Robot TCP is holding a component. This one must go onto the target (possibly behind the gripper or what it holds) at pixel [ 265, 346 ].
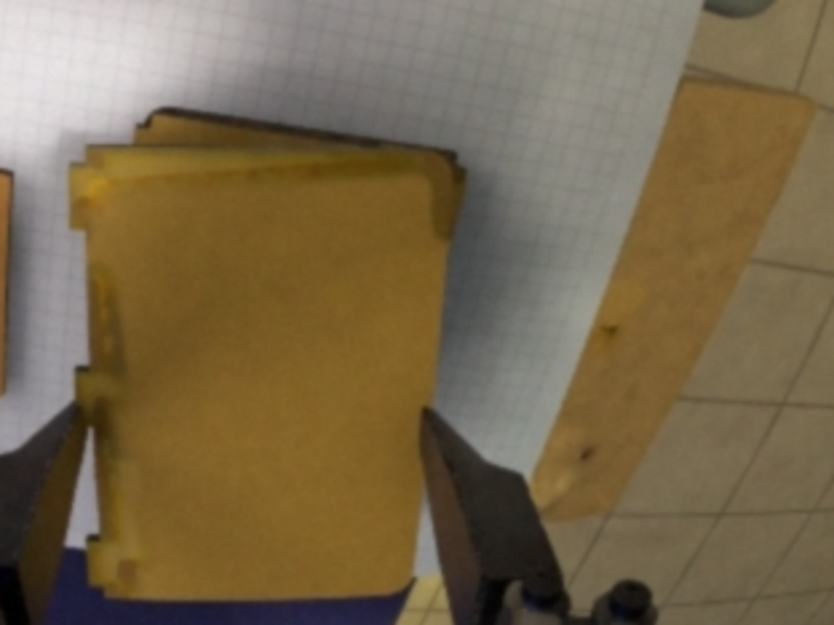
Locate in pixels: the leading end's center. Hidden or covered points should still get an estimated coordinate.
[254, 396]

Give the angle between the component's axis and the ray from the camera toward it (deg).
26 deg

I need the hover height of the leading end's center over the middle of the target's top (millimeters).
24 mm

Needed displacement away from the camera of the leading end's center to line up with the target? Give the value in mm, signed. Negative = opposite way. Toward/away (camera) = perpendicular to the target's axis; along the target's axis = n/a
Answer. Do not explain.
3

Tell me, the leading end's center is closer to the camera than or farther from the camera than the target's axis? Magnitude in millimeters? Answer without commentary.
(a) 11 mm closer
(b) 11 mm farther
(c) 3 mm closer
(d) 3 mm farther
c

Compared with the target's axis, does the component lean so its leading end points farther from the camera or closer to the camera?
Farther

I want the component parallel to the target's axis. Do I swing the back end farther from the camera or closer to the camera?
Farther

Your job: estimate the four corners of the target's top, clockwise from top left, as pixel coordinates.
[136, 108], [474, 164], [365, 518], [92, 489]

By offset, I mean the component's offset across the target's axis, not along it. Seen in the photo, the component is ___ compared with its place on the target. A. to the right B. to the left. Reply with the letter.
B

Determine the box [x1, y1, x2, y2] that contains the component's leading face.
[71, 138, 450, 589]

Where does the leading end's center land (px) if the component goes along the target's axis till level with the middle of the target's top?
[250, 335]

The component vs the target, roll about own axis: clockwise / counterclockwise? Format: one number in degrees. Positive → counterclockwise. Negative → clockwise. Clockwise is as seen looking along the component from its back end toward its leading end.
8

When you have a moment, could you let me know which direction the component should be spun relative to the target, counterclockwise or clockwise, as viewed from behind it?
Clockwise
